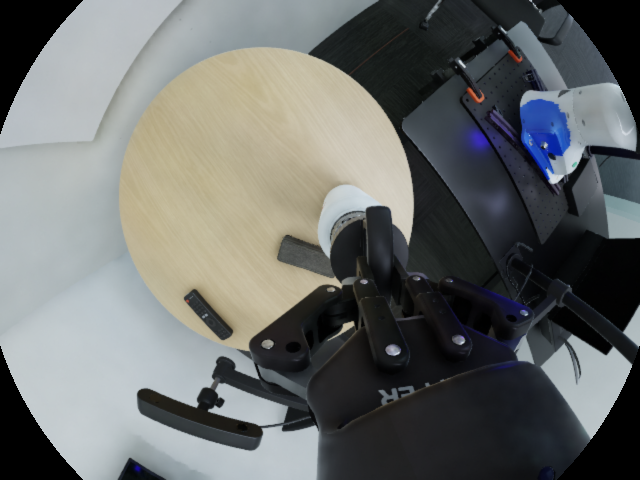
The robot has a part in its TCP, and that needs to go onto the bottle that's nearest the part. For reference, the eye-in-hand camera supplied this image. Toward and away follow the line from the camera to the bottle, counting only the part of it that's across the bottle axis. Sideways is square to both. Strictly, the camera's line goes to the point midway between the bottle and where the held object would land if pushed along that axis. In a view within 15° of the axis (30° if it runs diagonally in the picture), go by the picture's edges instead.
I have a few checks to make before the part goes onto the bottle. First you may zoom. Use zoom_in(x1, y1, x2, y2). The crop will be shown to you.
zoom_in(290, 160, 420, 290)
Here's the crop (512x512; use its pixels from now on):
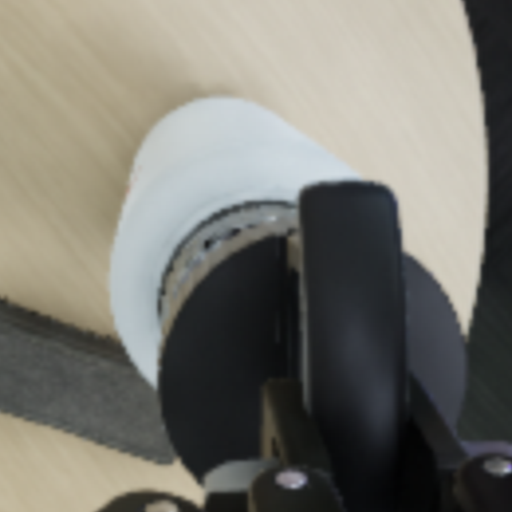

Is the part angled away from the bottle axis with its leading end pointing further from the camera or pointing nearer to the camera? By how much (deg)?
Further, 3°

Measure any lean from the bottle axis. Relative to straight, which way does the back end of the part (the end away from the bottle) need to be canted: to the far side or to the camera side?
Far side
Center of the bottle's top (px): (272, 323)
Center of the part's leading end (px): (303, 358)
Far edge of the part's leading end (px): (348, 480)
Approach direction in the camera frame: [0.05, -0.30, 0.95]
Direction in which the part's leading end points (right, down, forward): [0.05, -0.23, 0.97]

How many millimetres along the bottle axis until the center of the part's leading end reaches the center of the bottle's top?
Hard to tell from this far: probably 14 to 40 mm. A closer look would settle it.
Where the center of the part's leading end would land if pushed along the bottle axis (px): (287, 320)
